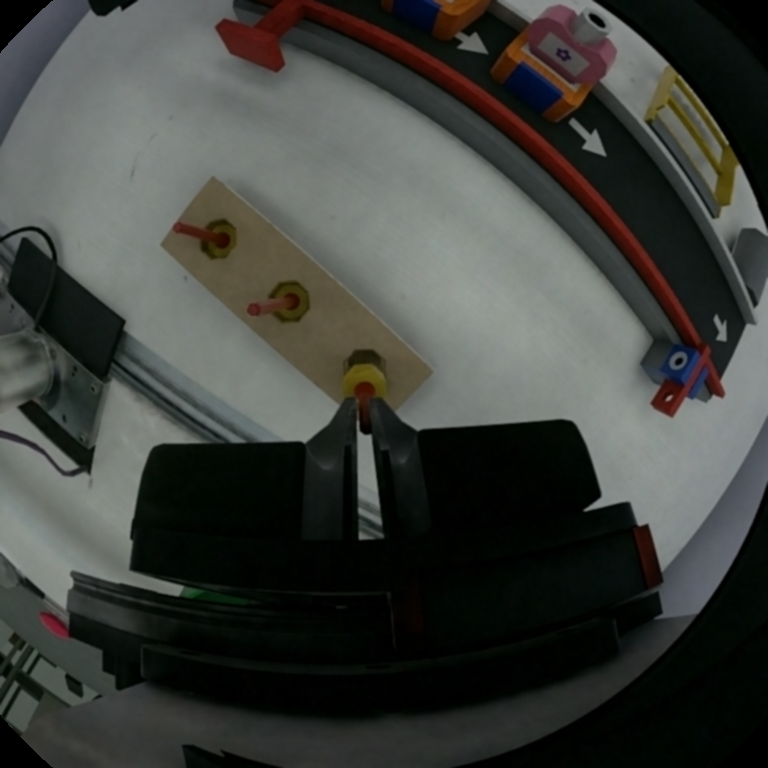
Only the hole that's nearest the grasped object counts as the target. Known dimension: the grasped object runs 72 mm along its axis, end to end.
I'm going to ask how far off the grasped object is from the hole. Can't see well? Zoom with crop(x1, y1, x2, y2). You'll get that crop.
crop(320, 310, 420, 410)
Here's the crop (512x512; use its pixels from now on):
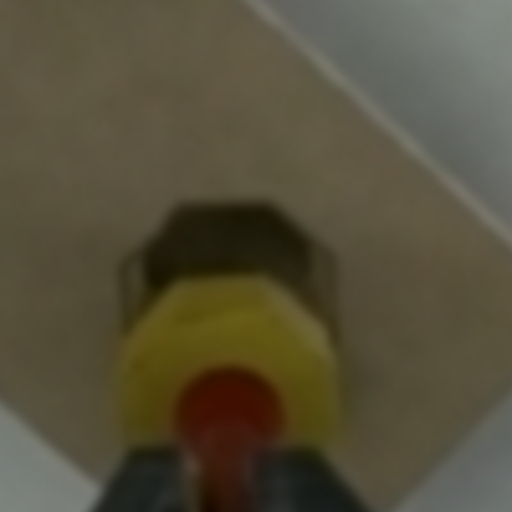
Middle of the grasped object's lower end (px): (224, 324)
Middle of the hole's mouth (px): (230, 304)
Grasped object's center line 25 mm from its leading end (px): (228, 400)
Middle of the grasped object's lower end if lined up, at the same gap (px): (231, 329)
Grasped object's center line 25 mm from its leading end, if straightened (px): (227, 384)
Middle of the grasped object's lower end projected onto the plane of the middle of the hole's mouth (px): (222, 299)
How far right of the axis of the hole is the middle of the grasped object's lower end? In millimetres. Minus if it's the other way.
-0.8
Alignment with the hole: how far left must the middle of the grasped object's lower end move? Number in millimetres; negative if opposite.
-0.8
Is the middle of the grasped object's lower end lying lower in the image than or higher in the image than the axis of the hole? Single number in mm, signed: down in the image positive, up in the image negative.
-0.7
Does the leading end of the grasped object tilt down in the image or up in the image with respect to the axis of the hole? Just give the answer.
Up
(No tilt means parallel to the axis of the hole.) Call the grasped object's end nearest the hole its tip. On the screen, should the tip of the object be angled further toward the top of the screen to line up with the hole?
No
